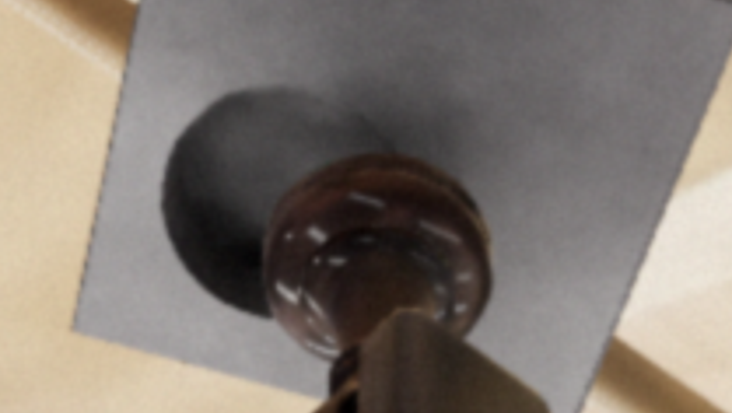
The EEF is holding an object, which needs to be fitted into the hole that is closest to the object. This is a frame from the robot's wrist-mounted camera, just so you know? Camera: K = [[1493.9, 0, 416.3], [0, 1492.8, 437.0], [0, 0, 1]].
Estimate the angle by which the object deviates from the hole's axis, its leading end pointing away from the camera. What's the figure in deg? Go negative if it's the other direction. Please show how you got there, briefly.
If it were straight, the object would be seen about 24° from end-on
It's seen about 34° from end-on
Its tail end leans 34 - 24 = 10° away from the camera, so its leading end points toward the camera
Answer: -10
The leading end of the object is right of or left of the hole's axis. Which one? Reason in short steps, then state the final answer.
Leading end at (377, 247), hole at (285, 208)
Gap along the axis ≈ 12.8 mm
Pushed straight in, it lands at (382, 208)
Its miss has a component of 94.2 px right
Scale that way ≈ 7.6 px/mm
Offset = 94.2 / 7.6 = 12.4 mm
Answer: right
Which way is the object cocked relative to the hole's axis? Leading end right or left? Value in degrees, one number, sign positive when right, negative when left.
-6
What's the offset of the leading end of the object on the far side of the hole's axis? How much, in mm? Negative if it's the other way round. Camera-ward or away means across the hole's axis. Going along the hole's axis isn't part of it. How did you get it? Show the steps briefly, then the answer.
Leading end at (377, 247), hole at (285, 208)
Gap along the axis ≈ 12.8 mm
Pushed straight in, it lands at (382, 208)
Its miss has a component of 20.4 px toward the camera
Scale that way ≈ 7.05 px/mm
Offset = 20.4 / 7.05 = 2.9 mm
Answer: -2.9
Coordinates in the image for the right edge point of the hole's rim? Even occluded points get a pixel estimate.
(410, 235)
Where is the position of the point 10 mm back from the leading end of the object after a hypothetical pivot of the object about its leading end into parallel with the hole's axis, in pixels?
(372, 281)
